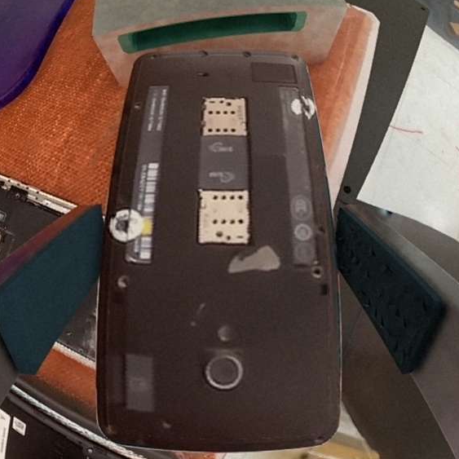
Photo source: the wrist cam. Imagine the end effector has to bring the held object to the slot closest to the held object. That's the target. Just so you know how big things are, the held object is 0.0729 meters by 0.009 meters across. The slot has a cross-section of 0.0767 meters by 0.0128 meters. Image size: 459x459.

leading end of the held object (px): (219, 55)
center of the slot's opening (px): (214, 27)
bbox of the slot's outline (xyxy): [126, 12, 298, 51]
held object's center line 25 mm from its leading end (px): (219, 97)
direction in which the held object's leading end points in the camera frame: [0.00, -0.96, 0.29]
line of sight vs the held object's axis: 41 deg
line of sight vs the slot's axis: 45 deg
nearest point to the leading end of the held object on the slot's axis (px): (219, 52)
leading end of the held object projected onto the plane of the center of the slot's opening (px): (214, 30)

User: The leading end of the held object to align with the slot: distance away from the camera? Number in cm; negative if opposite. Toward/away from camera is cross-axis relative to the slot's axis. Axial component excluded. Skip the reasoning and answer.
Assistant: -0.18

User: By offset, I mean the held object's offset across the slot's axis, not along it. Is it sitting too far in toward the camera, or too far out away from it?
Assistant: Too far out away from it

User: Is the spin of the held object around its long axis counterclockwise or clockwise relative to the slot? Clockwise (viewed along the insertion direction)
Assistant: clockwise

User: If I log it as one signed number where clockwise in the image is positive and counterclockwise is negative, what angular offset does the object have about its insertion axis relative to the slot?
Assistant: 2°

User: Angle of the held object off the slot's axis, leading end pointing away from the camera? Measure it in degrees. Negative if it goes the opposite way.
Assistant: +10

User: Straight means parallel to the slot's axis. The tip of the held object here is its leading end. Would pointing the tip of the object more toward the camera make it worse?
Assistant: No

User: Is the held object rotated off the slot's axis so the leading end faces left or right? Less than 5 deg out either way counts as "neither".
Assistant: right
